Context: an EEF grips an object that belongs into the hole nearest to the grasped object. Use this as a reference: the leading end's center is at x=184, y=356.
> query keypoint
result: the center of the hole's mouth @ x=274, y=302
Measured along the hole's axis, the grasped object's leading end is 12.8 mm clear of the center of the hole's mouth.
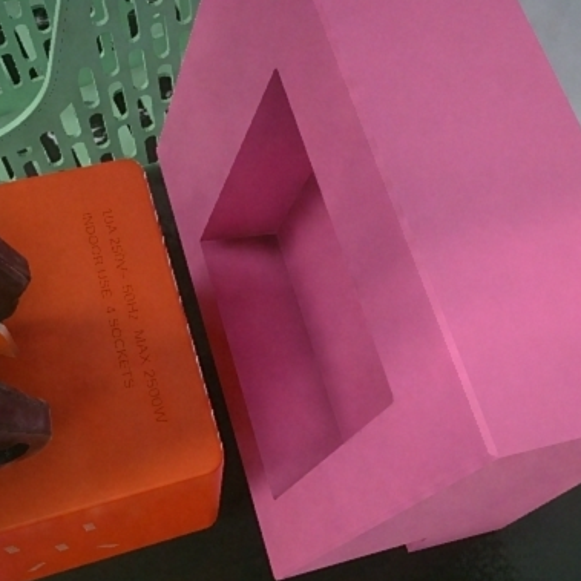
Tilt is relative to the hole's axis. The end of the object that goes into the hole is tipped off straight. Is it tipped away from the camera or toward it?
toward

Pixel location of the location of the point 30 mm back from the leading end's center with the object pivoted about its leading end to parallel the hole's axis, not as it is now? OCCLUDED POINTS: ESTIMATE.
x=30, y=380

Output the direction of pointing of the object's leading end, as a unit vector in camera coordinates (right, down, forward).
[0.95, -0.24, 0.20]

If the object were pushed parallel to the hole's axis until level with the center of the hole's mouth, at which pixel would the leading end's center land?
x=243, y=346

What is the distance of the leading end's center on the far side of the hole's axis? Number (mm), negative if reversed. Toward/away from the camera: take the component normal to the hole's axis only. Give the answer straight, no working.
19.8

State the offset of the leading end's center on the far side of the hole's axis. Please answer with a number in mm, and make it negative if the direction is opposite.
19.8

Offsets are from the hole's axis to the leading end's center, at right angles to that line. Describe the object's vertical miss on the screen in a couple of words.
Too far down

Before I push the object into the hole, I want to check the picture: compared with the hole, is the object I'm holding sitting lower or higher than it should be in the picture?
lower

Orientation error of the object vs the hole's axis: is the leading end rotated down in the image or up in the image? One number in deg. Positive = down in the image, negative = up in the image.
-6

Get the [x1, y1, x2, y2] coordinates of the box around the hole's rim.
[199, 65, 395, 501]

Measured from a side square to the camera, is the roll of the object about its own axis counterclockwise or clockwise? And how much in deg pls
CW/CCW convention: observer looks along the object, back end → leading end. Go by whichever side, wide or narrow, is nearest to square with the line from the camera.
Counterclockwise, 19 degrees
